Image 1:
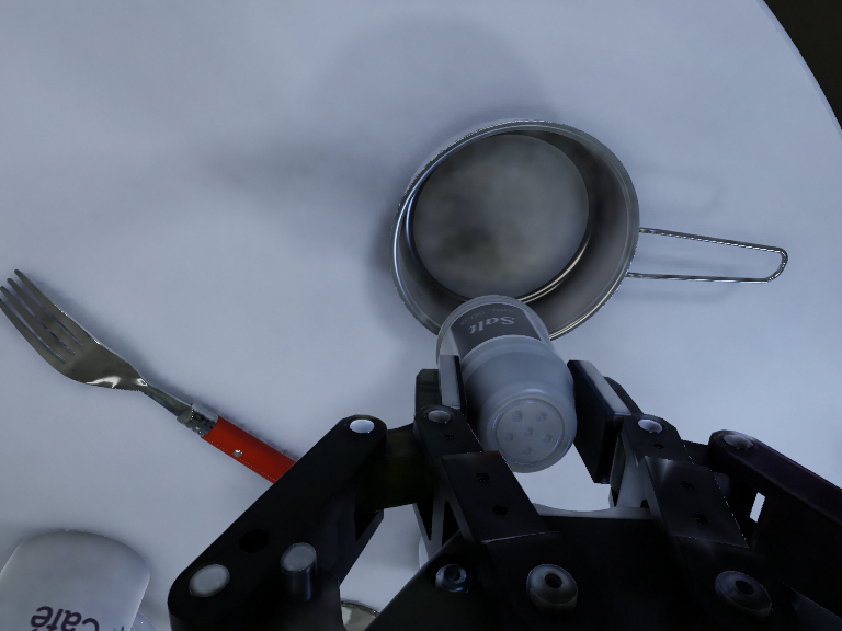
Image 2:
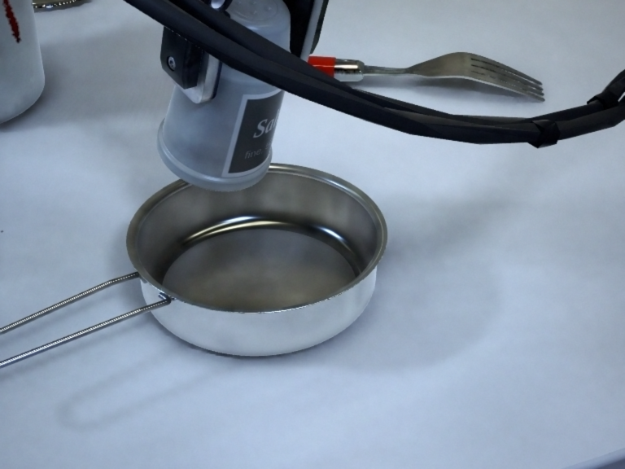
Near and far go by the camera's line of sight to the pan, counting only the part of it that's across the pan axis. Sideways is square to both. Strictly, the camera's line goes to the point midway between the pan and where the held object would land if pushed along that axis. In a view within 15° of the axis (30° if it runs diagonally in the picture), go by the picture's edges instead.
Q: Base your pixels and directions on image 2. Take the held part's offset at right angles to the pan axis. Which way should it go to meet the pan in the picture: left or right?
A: Right
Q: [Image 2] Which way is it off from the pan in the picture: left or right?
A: Left
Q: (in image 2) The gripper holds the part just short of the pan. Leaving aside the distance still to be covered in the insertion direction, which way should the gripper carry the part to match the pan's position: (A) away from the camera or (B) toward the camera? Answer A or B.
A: B
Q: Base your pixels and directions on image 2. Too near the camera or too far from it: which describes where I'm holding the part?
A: Too far from it.
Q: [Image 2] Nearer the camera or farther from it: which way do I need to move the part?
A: Nearer the camera.
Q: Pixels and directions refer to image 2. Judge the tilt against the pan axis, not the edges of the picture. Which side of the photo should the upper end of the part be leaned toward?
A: The left.
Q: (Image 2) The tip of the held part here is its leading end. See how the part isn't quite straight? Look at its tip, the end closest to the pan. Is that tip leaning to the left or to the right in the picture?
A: Left
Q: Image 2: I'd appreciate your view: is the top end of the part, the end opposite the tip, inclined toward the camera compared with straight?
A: Yes
